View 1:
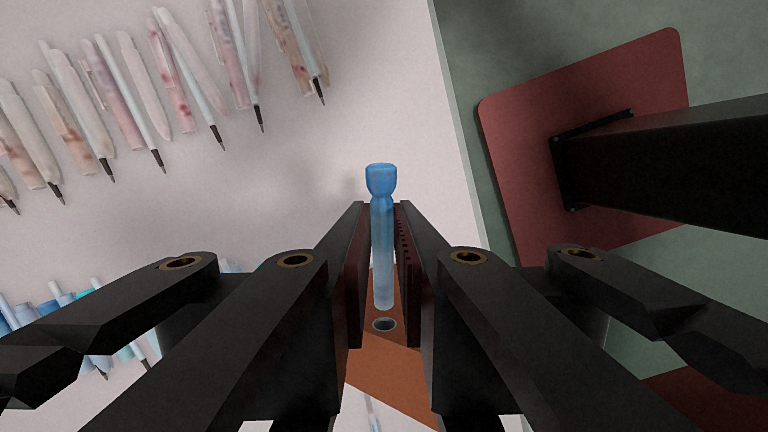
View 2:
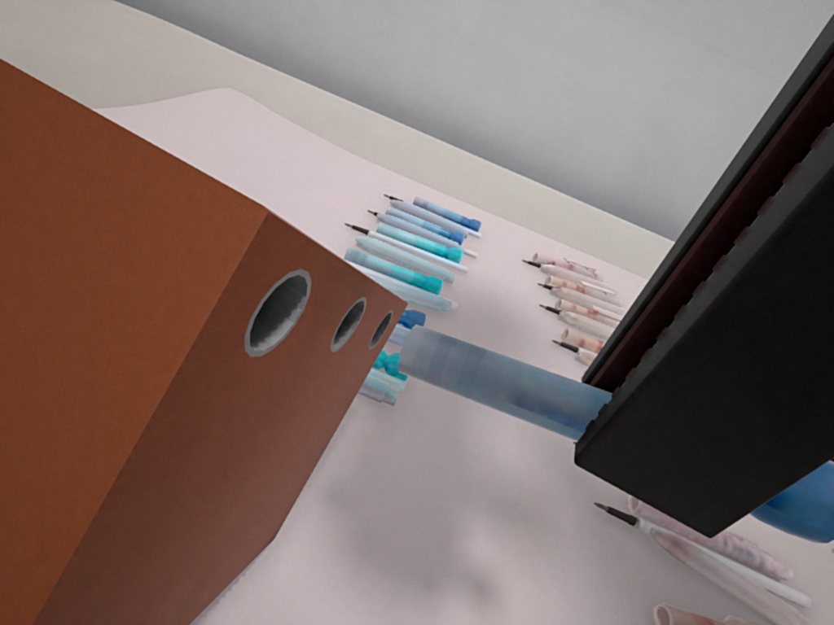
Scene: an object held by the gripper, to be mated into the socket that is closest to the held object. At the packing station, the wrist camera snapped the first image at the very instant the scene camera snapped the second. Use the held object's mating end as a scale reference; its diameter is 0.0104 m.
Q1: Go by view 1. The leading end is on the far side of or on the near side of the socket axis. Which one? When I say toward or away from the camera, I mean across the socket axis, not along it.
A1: near side
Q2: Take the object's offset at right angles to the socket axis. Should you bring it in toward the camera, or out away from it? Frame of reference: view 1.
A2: Out away from it
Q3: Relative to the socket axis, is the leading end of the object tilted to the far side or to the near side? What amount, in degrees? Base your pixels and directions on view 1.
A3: 12 degrees to the far side
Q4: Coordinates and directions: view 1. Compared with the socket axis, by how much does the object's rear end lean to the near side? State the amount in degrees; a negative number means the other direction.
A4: +12
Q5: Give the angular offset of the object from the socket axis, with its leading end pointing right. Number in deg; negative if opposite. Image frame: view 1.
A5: 0
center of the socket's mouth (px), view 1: (384, 323)
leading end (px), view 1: (383, 303)
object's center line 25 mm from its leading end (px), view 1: (383, 264)
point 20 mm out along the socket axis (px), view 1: (383, 290)
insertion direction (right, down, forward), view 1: [0.03, 0.98, 0.20]
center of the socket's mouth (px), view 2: (349, 324)
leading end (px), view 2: (408, 348)
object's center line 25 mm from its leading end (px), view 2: (526, 392)
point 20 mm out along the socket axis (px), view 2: (429, 371)
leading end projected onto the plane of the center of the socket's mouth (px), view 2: (352, 315)
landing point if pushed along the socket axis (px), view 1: (384, 326)
